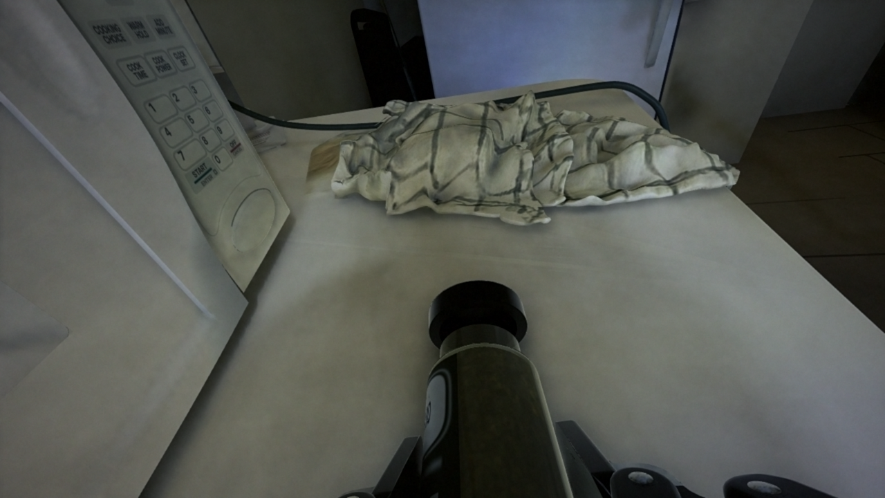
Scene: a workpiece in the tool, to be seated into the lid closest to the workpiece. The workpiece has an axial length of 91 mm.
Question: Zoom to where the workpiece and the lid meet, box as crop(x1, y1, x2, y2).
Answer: crop(340, 208, 630, 498)
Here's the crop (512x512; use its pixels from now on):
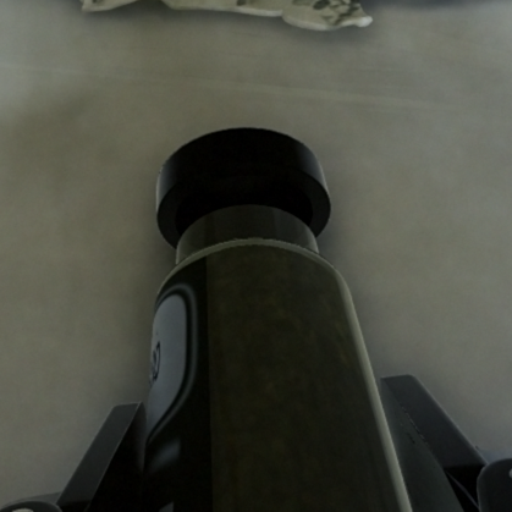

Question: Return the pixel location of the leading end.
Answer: [246, 255]

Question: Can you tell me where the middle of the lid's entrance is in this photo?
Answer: [243, 219]

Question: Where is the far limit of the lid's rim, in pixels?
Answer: [248, 257]

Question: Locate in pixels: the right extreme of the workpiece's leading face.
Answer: [317, 249]

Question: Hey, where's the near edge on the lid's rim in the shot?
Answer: [238, 175]

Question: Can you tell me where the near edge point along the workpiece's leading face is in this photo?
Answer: [240, 204]

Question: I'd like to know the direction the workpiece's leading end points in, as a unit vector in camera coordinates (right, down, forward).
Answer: [0.02, -0.52, 0.85]

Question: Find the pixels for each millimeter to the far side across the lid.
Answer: 2.3

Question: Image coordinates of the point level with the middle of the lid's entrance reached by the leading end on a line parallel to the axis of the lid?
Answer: [243, 226]

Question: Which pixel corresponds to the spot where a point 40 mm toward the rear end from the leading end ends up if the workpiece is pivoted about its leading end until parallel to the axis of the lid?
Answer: [268, 442]

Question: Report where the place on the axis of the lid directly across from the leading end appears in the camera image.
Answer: [247, 248]

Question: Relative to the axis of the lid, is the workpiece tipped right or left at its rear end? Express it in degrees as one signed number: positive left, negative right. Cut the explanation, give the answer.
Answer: 0.7

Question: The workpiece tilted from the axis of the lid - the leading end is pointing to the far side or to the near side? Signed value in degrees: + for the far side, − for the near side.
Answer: 8.9

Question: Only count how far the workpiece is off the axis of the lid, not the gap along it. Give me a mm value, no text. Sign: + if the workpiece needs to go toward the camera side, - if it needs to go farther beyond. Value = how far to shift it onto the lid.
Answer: 3

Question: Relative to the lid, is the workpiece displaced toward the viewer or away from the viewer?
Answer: Away from the viewer

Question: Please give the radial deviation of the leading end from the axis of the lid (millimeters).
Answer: 3 mm
